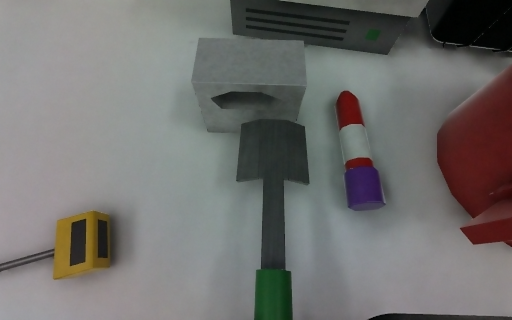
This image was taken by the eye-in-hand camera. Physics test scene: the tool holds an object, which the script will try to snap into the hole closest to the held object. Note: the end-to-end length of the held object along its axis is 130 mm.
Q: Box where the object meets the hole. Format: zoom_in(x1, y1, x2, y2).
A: zoom_in(100, 20, 400, 320)
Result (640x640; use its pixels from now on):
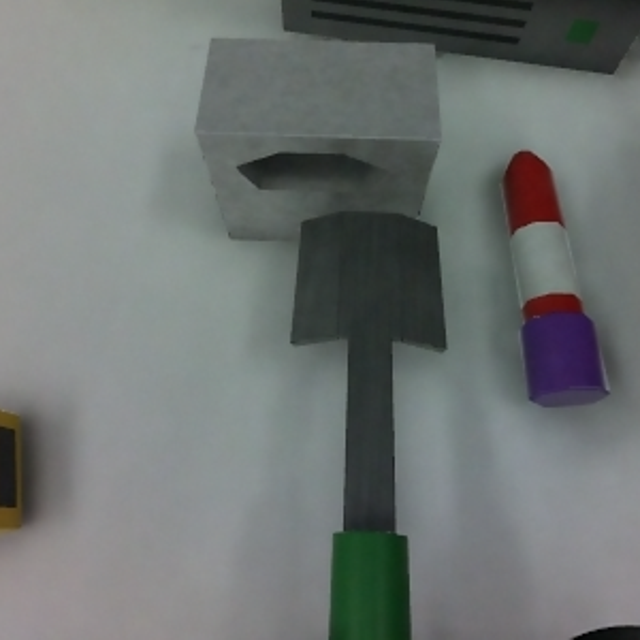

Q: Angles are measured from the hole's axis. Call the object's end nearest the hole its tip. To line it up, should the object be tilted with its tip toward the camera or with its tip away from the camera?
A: Tilt it 7.0° with its tip toward the camera.

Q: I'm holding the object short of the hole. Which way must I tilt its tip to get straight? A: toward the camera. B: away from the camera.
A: A

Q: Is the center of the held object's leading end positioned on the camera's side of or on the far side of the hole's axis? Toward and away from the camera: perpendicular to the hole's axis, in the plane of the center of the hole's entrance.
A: far side

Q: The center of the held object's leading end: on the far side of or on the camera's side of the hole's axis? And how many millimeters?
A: 12.8 mm to the far side

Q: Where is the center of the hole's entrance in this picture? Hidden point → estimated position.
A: x=312, y=173

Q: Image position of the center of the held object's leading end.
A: x=368, y=227

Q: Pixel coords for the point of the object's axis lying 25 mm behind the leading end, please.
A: x=368, y=303

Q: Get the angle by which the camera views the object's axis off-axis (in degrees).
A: 50.6

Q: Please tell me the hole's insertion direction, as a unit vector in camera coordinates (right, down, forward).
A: [0.03, -0.91, 0.41]

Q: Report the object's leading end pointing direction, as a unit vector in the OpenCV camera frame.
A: [0.04, -0.85, 0.52]

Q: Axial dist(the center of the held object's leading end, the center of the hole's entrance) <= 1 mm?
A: no

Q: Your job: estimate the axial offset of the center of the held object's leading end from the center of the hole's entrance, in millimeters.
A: 8.2

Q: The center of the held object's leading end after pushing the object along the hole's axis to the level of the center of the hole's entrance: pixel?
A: x=368, y=202

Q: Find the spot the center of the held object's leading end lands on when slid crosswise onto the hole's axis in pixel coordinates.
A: x=311, y=198
